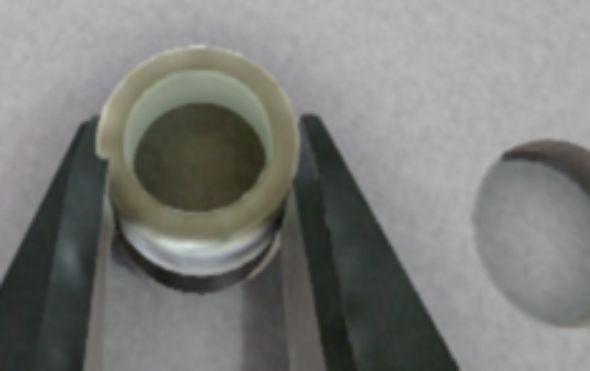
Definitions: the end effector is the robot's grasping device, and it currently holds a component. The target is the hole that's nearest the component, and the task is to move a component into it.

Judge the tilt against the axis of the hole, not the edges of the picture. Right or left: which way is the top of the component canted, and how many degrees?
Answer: Left, 4.6 degrees
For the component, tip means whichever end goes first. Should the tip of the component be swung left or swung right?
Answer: It should be swung left.
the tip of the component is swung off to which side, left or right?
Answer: right
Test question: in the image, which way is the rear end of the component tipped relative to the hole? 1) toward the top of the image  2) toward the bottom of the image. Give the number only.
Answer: 1
